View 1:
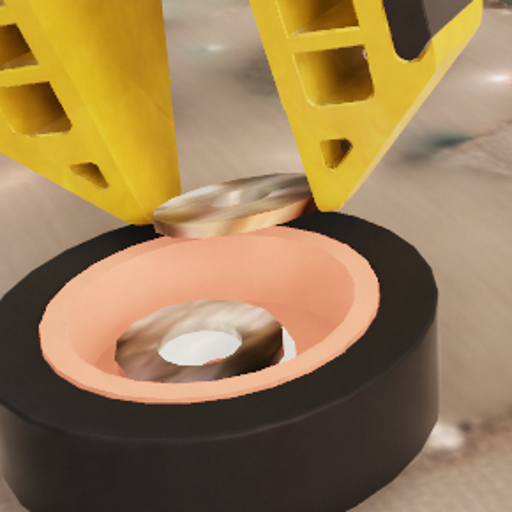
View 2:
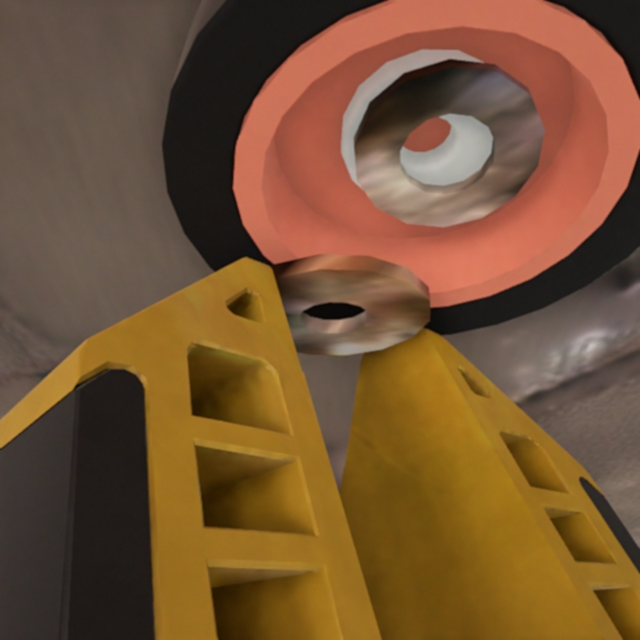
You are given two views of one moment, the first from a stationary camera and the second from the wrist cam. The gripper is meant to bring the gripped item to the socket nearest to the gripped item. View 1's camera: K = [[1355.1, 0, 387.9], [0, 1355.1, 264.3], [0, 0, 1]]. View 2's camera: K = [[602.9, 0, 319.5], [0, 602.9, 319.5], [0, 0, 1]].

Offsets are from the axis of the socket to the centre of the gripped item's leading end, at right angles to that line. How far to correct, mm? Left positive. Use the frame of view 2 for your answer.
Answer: -15.1 mm
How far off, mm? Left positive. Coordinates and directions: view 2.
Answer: 15.1 mm
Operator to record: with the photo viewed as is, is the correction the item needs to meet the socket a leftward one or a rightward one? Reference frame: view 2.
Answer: Rightward
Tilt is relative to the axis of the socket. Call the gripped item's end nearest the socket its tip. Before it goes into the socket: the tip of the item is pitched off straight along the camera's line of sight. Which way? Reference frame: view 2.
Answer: Toward the lens
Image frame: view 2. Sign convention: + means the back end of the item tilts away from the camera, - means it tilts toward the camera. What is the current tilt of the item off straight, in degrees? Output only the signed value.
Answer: +14
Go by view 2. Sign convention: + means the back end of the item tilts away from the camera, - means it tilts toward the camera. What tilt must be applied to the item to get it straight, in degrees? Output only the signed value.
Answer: -14
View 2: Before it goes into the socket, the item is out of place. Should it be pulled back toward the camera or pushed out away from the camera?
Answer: Pulled back
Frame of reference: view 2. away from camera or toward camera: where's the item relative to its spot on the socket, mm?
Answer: away from camera, 17.3 mm
